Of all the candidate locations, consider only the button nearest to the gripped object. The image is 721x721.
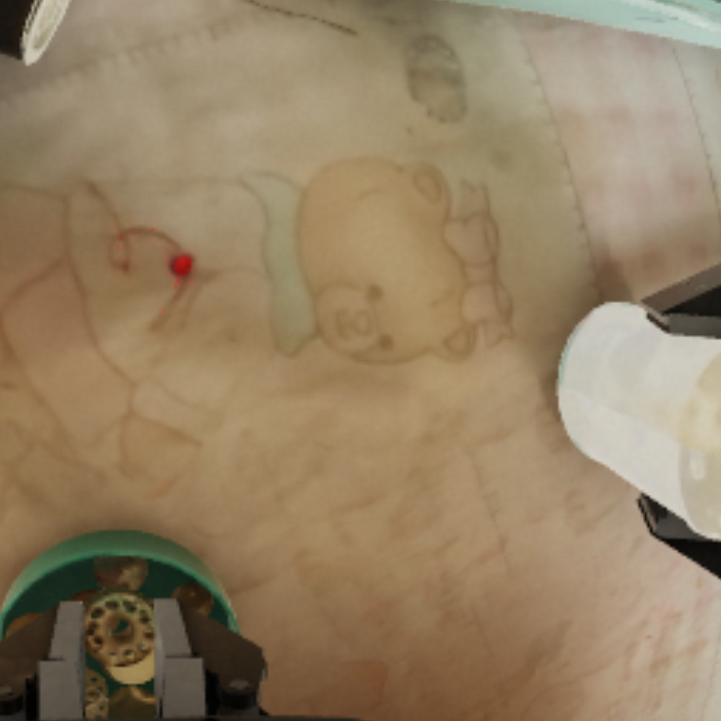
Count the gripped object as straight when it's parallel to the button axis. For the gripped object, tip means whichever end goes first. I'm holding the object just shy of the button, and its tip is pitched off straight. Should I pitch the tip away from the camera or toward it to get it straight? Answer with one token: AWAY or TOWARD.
TOWARD

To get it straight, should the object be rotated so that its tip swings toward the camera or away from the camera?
Toward the camera

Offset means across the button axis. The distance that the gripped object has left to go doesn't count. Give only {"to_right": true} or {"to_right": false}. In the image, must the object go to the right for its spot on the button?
{"to_right": true}
